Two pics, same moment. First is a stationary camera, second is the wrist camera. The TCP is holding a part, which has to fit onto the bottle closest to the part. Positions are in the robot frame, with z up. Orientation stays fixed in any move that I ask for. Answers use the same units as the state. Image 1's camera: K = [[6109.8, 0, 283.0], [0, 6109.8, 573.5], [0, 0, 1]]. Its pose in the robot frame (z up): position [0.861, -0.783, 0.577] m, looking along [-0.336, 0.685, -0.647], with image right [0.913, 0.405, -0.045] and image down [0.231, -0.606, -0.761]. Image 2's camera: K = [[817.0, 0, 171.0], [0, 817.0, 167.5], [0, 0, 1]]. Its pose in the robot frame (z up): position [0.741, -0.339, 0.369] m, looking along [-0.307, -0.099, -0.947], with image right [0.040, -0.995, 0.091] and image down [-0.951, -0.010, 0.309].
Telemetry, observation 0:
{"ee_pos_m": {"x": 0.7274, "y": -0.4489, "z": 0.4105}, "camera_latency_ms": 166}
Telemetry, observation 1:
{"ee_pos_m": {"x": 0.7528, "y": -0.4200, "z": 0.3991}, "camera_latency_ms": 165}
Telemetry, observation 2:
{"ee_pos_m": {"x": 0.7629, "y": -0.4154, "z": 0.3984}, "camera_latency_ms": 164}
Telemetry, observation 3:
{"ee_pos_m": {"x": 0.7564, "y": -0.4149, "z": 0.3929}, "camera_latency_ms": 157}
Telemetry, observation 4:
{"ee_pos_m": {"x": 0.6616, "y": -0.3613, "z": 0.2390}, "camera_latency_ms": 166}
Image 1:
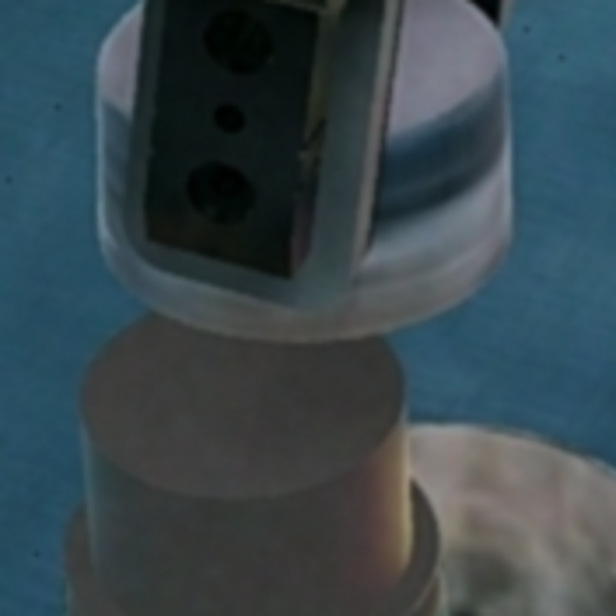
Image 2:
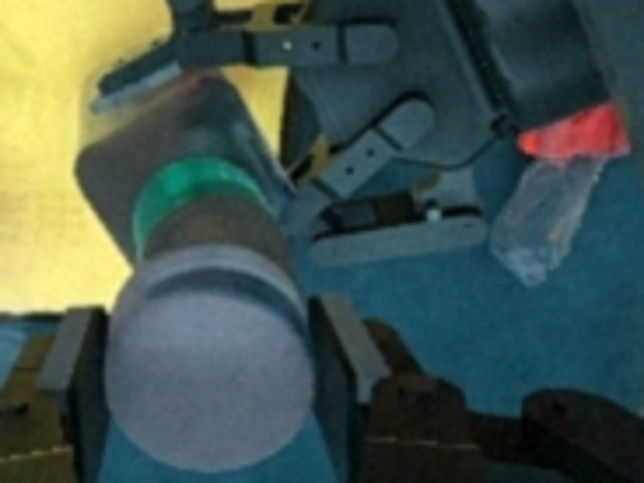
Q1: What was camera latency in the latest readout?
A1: 166 ms
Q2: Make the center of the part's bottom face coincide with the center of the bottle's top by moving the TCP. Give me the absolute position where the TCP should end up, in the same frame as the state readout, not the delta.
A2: {"x": 0.6577, "y": -0.3693, "z": 0.2247}
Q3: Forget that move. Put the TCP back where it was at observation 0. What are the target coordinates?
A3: {"x": 0.7274, "y": -0.4489, "z": 0.4105}
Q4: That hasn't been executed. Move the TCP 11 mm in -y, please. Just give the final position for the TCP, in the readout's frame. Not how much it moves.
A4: {"x": 0.6616, "y": -0.3723, "z": 0.2390}
